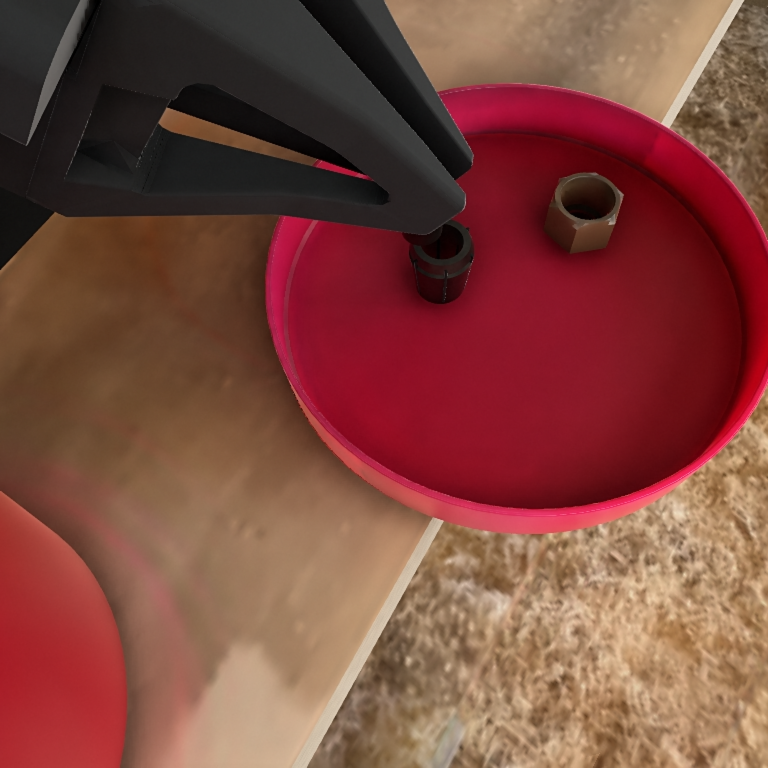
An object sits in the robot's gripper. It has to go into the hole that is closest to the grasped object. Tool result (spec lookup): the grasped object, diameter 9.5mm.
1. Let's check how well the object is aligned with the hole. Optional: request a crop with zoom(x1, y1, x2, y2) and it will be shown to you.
zoom(360, 180, 490, 310)
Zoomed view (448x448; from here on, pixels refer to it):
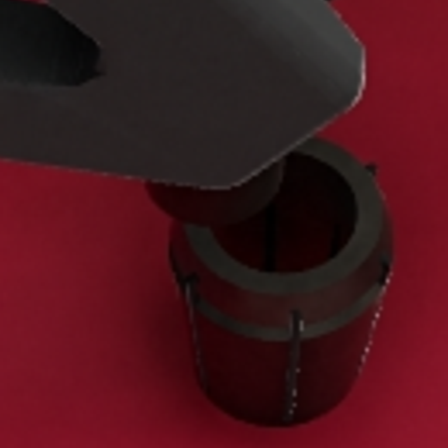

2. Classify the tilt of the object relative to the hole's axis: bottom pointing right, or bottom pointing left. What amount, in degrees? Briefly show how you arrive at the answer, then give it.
Bottom at [212, 171]
10 mm back along its center line: [210, 76]
If it were straight, that would be at [213, 73]
The difference has a component of 2.8 px left
At about 15.7 px/mm, that's 2.8 / 15.7 = 0.2 mm
Its top leans asin(0.2 / 10) = 1° that way, so its bottom points right
Final answer: Right, 1 degree

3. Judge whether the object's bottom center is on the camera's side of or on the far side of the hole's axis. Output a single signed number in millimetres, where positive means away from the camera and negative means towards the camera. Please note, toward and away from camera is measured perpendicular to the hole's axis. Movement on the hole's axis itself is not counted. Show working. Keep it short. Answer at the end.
Bottom at [212, 171], hole at [282, 212]
Gap along the axis ≈ 2.9 mm
Pushed straight in, it lands at [212, 197]
Its miss has a component of 13.5 px away from the camera
Scale that way ≈ 11.97 px/mm
Offset = 13.5 / 11.97 = 1.1 mm
Final answer: 1.1
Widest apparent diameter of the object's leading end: 143 px
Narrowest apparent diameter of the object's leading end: 117 px
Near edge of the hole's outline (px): [281, 274]
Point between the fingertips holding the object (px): [314, 56]
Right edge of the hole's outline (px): [358, 212]
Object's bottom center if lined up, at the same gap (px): [283, 185]
